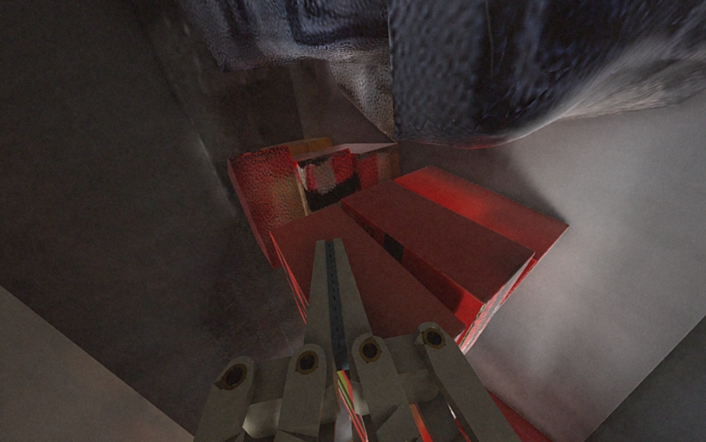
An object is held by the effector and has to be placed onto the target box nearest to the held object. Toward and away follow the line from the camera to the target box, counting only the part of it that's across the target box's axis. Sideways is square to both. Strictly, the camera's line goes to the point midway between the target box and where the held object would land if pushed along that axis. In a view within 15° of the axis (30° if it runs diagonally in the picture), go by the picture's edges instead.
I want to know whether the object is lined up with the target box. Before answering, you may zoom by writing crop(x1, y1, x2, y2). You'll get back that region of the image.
crop(210, 112, 540, 442)
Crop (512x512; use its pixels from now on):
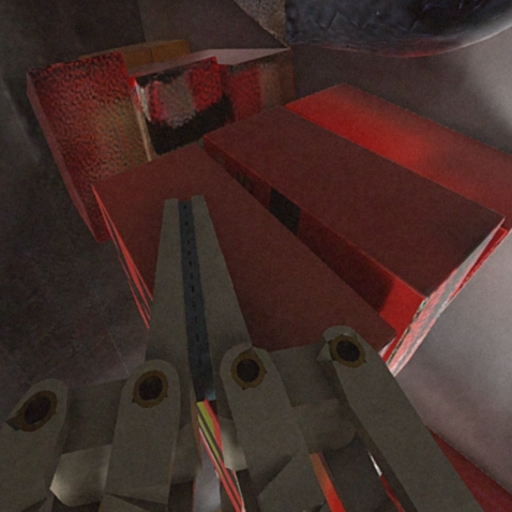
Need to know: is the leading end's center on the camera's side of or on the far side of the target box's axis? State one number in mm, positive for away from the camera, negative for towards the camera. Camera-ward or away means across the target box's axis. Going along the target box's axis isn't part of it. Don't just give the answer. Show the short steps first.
Leading end at [262, 287], target box at [272, 279]
Gap along the axis ≈ 4.7 mm
Pushed straight on, it lands at [268, 282]
Its miss has a component of 4.8 px away from the camera
Scale that way ≈ 0.82 px/mm
Offset = 4.8 / 0.82 = 5.9 mm
Answer: 5.9
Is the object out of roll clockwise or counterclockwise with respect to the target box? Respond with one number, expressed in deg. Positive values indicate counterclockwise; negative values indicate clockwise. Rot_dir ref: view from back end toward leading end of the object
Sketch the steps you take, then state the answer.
Across its leading end, its midline runs from [203, 217] to [355, 398]
Matched to the target box, that would run from [203, 219] to [356, 396]
So it's rolled about 2° clockwise
Answer: -2
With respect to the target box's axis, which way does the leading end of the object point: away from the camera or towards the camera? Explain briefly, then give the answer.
If it were straight, the object would be seen about 67° from end-on
It's seen about 69° from end-on
Its back end leans 69 - 67 = 2° away from the camera, so its leading end points towards the camera
Answer: Towards
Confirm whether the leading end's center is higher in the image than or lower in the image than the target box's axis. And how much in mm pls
0.3 mm lower
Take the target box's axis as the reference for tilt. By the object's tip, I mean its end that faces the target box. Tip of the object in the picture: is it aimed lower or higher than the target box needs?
lower
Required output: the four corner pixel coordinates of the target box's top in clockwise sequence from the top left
[201, 133], [429, 299], [347, 432], [211, 271]
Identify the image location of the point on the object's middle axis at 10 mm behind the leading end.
[246, 297]
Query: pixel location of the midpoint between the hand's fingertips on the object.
[187, 225]
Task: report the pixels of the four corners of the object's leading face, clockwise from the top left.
[195, 142], [400, 331], [330, 436], [208, 270]
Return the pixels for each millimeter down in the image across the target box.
2.1
